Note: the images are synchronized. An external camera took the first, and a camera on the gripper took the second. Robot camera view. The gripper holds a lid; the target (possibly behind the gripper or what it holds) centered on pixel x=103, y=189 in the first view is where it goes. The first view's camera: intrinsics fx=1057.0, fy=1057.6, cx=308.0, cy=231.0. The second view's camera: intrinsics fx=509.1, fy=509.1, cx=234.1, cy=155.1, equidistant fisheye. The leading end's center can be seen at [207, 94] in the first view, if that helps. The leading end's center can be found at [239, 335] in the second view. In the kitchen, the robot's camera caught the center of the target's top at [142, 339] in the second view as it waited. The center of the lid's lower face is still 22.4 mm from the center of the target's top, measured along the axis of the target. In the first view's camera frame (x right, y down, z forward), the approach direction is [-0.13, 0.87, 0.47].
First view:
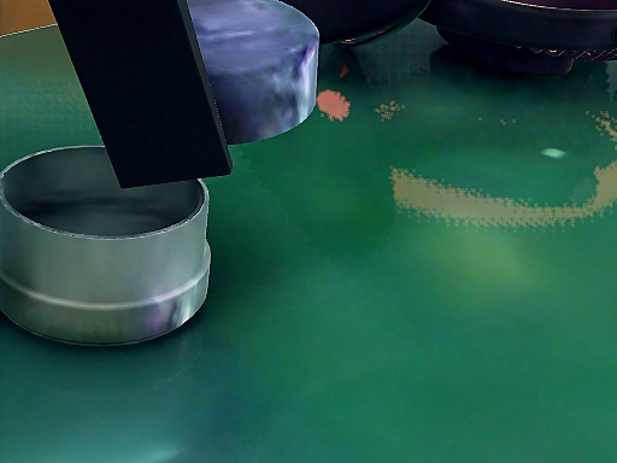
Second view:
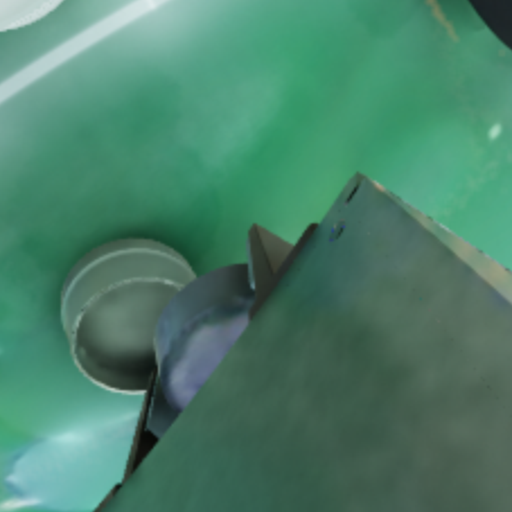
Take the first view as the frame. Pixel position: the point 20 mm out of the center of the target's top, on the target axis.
[106, 122]
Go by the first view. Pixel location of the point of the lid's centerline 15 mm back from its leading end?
[207, 45]
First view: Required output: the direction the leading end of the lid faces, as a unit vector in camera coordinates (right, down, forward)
[-0.05, 0.84, 0.54]
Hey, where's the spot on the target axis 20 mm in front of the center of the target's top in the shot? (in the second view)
[153, 369]
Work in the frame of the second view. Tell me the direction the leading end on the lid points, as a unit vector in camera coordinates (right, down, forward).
[-0.23, -0.31, 0.92]
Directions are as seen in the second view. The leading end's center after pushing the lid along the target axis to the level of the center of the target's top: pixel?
[220, 304]
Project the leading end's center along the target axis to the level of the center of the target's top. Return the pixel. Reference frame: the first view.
[201, 164]
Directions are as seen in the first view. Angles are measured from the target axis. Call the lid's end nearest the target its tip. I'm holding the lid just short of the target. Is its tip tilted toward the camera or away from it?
Away from the camera.
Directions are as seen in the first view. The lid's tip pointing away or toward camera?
away
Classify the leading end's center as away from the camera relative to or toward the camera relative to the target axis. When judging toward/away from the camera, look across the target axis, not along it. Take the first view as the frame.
Away
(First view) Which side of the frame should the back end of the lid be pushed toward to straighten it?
Right
